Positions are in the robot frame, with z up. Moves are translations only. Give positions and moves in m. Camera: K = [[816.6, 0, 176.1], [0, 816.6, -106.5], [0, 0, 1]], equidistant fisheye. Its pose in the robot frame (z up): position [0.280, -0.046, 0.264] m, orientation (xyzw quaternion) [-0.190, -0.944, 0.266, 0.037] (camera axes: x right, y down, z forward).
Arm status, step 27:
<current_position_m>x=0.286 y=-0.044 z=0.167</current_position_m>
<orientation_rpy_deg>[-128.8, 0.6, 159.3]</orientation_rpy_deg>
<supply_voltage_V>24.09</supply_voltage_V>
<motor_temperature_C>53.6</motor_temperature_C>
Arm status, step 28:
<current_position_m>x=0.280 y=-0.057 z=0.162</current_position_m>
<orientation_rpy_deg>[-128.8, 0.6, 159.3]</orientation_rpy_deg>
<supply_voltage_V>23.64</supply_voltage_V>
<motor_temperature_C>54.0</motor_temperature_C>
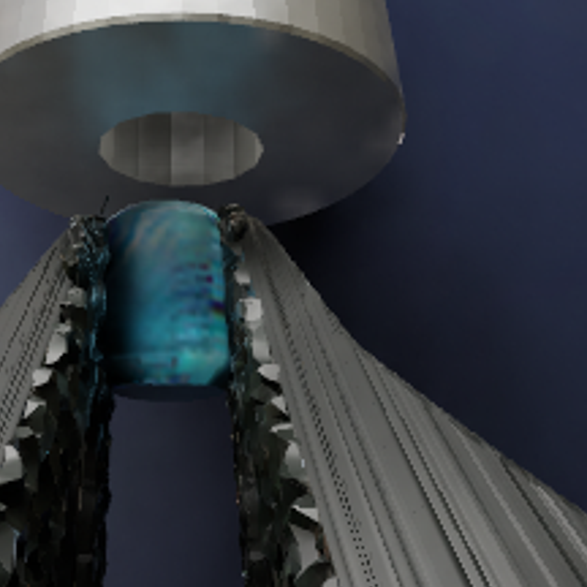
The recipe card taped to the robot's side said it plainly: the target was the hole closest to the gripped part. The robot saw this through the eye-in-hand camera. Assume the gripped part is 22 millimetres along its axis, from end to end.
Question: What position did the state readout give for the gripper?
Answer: x=0.280 y=-0.057 z=0.162
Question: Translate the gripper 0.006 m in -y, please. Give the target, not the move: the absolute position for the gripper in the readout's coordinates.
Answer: x=0.280 y=-0.063 z=0.162
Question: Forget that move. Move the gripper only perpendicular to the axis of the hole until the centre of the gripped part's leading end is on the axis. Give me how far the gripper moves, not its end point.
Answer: x=-0.002 y=0.000 z=0.002
